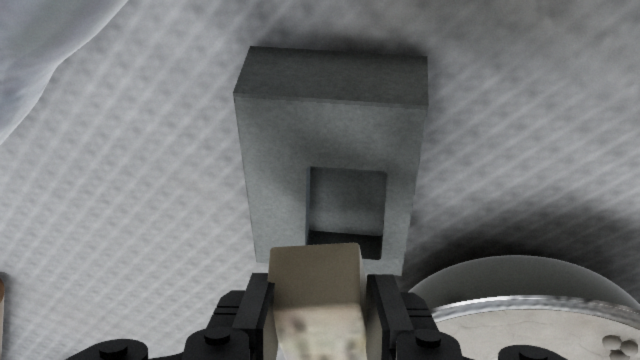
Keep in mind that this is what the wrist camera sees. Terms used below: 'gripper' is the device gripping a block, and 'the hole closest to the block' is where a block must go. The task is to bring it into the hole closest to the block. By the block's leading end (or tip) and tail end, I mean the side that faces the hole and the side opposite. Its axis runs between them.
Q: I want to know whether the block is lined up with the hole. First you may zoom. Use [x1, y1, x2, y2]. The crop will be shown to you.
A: [190, 40, 480, 330]
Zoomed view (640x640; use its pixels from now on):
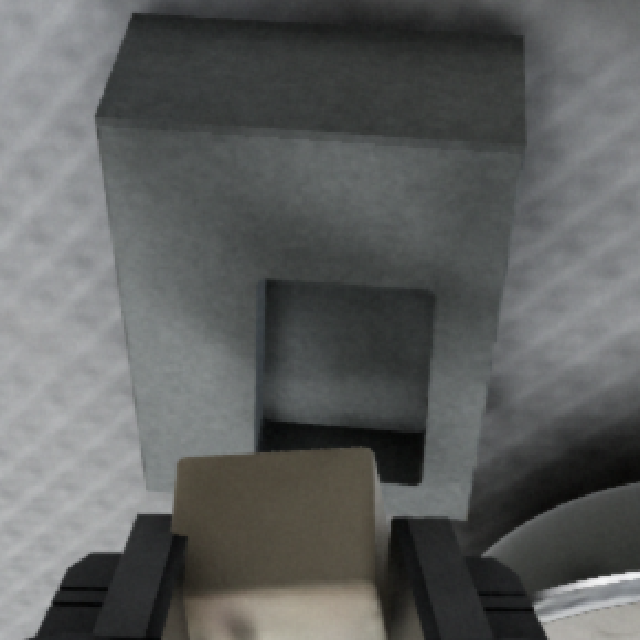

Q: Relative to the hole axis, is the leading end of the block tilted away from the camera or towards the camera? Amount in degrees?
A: 7 degrees towards

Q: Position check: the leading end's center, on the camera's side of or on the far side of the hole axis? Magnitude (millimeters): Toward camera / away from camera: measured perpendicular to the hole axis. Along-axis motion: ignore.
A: 2.7 mm to the camera's side

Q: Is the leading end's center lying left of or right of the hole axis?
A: left

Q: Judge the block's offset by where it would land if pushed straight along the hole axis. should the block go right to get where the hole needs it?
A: yes

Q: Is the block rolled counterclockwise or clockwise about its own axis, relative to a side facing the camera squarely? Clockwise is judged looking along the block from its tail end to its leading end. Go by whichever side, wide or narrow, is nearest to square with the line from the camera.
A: counterclockwise

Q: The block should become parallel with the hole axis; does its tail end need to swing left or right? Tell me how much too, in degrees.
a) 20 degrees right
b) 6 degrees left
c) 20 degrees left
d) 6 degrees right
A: b

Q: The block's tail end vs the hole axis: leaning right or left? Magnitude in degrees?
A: 6 degrees right

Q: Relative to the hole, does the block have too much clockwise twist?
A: No.

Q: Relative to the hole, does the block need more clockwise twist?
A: Yes.

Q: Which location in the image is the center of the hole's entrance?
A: (340, 389)

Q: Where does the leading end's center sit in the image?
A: (293, 532)

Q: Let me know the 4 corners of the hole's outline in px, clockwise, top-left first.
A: (247, 276), (443, 291), (421, 486), (254, 471)

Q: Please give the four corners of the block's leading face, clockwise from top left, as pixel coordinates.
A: (163, 454), (380, 443), (401, 597), (223, 603)

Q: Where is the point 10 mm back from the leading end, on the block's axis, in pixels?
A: (292, 604)

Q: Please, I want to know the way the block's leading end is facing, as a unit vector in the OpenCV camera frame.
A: [0.02, -0.80, 0.60]

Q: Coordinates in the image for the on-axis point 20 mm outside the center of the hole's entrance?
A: (327, 499)

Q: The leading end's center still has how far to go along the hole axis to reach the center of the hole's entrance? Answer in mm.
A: 28.0 mm

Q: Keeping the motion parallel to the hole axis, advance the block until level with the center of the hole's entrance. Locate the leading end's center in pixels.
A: (315, 373)

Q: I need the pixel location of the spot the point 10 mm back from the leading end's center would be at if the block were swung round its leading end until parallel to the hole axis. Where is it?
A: (284, 598)

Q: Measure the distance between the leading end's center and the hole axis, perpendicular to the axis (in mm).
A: 4.8
